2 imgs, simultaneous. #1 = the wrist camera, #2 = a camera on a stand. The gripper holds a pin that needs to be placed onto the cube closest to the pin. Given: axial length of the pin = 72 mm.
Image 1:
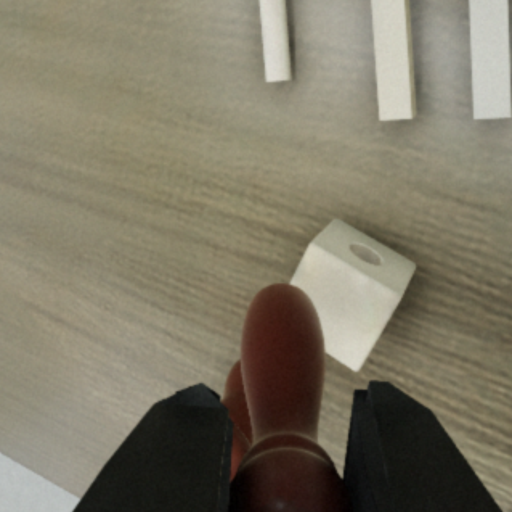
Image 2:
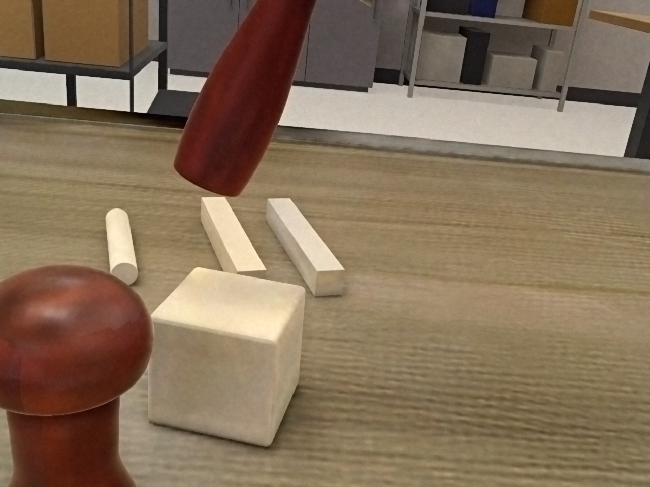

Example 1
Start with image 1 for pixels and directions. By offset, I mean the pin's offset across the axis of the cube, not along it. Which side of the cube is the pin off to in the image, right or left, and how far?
Left, 6.3 mm
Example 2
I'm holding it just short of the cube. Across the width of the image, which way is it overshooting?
To the left.
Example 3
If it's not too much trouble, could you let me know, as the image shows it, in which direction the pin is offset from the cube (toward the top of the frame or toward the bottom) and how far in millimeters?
Toward the top of the frame, 9.0 mm
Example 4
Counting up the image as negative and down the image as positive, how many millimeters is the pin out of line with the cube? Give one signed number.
-9.0 mm
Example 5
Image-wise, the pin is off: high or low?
High
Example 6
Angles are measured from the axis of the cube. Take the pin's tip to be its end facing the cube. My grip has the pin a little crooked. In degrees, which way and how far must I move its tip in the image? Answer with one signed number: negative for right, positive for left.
-21°
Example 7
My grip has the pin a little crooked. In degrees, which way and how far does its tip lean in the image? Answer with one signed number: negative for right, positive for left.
21°
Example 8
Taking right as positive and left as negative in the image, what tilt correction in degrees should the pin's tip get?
21°
